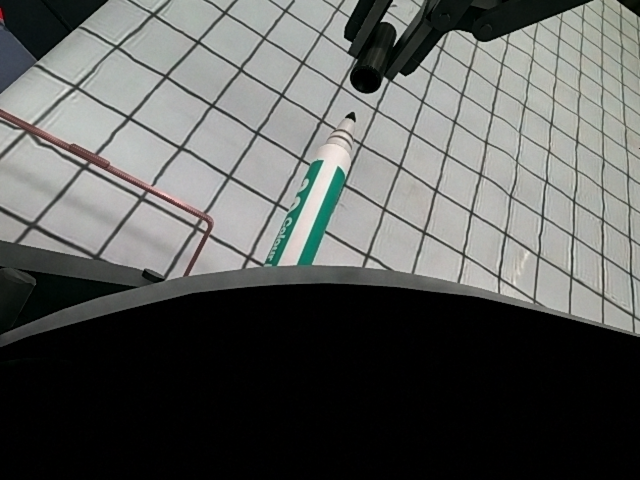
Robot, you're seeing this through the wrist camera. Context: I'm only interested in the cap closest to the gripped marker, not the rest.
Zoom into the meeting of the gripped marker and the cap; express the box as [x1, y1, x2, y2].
[290, 50, 410, 170]
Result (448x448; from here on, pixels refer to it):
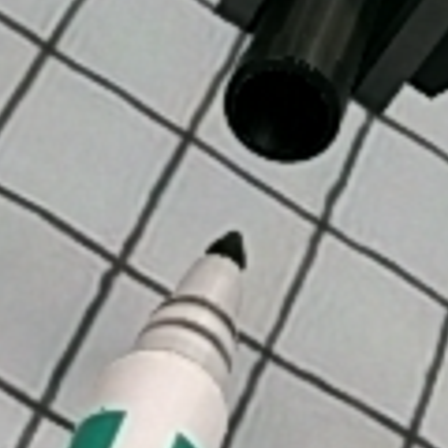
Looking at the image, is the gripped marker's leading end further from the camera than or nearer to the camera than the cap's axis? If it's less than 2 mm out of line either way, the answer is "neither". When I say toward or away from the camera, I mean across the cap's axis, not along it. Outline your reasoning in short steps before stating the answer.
Leading end at (235, 234), cap at (280, 113)
Gap along the axis ≈ 21.7 mm
Pushed straight in, it lands at (277, 132)
Its miss has a component of 18.8 px further from the camera
Scale that way ≈ 6.36 px/mm
Offset = 18.8 / 6.36 = 3.0 mm
Final answer: further
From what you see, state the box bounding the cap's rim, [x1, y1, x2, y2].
[233, 70, 327, 155]
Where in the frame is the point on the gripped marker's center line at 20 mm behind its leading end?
(190, 340)
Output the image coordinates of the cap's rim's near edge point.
(296, 74)
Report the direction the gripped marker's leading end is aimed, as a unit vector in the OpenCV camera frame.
[0.31, -0.79, 0.53]
